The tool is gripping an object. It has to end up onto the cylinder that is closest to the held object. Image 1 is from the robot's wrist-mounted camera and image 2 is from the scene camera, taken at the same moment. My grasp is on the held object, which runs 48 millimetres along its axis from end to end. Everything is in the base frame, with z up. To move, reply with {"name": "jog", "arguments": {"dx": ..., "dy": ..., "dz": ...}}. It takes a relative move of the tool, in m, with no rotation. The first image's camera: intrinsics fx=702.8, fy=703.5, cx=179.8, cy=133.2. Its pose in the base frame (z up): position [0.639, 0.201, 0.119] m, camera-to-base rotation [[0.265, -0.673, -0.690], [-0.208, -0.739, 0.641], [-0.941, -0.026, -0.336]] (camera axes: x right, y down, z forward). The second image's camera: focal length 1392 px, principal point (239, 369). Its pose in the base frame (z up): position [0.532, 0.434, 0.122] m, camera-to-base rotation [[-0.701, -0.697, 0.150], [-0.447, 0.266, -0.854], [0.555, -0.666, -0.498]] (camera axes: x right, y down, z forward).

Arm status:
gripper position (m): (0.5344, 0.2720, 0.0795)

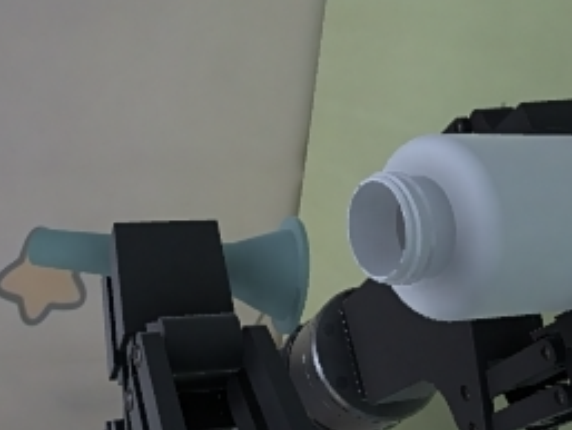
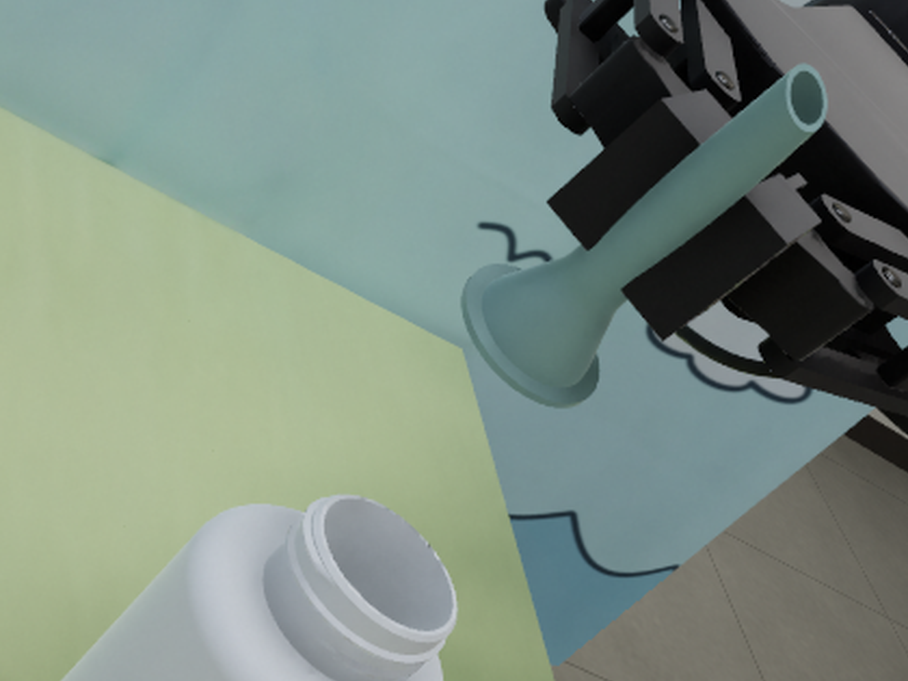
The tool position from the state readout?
(0.5344, 0.2720, 0.0795)
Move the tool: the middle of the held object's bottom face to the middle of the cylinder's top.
{"name": "jog", "arguments": {"dx": -0.0078, "dy": 0.0153, "dz": -0.0297}}
